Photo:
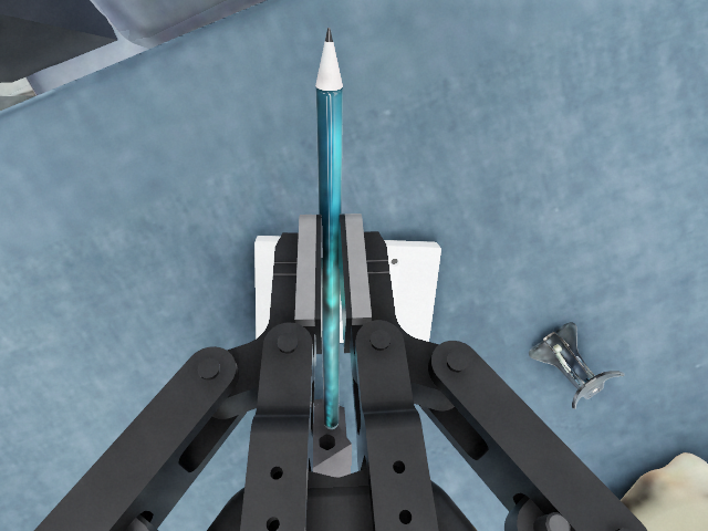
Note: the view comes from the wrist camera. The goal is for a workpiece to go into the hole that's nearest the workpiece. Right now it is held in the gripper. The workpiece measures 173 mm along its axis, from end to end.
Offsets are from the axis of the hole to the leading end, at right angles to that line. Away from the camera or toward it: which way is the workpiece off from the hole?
away
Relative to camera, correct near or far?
Near
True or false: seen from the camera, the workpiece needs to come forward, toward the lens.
True
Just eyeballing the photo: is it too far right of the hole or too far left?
It's too far right.
